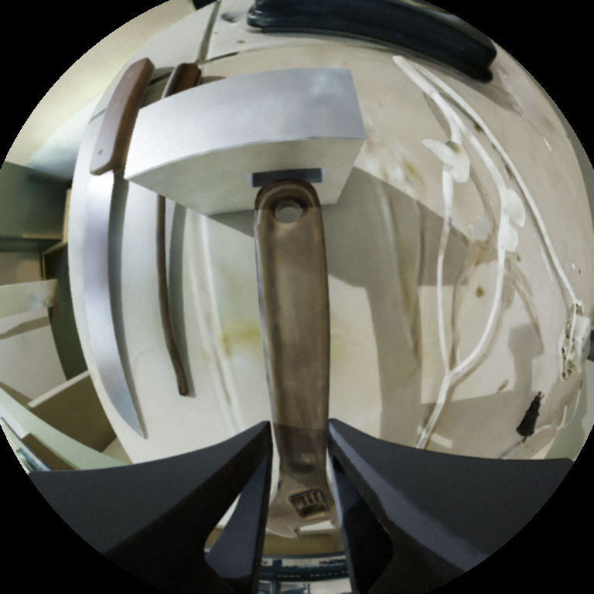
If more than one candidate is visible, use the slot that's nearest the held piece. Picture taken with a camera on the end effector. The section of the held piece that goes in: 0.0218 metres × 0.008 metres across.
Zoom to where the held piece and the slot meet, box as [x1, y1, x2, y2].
[90, 140, 430, 480]
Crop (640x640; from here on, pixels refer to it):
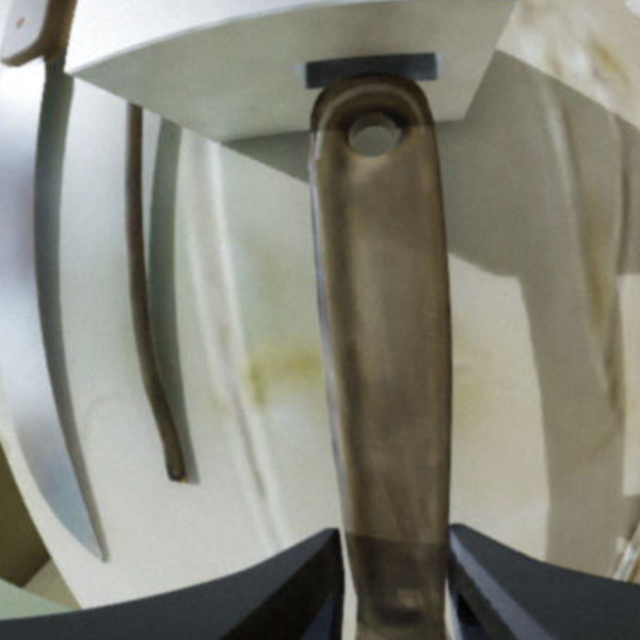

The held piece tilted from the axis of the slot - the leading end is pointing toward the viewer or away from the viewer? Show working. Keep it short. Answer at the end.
If it were straight, the held piece would be seen about 68° from end-on
It's seen about 61° from end-on
Its tail end leans 68 - 61 = 7° toward the viewer, so its leading end points away from the viewer
Answer: away
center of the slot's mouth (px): [368, 70]
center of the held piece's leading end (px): [370, 80]
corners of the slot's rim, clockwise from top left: [288, 64], [443, 52], [438, 80], [305, 89]
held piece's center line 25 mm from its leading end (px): [376, 207]
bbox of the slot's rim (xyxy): [288, 52, 443, 89]
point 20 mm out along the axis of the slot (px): [372, 171]
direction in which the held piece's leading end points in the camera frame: [-0.05, -1.00, -0.02]
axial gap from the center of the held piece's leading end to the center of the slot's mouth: 2.2 mm
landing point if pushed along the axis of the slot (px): [369, 70]
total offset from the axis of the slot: 0.3 mm
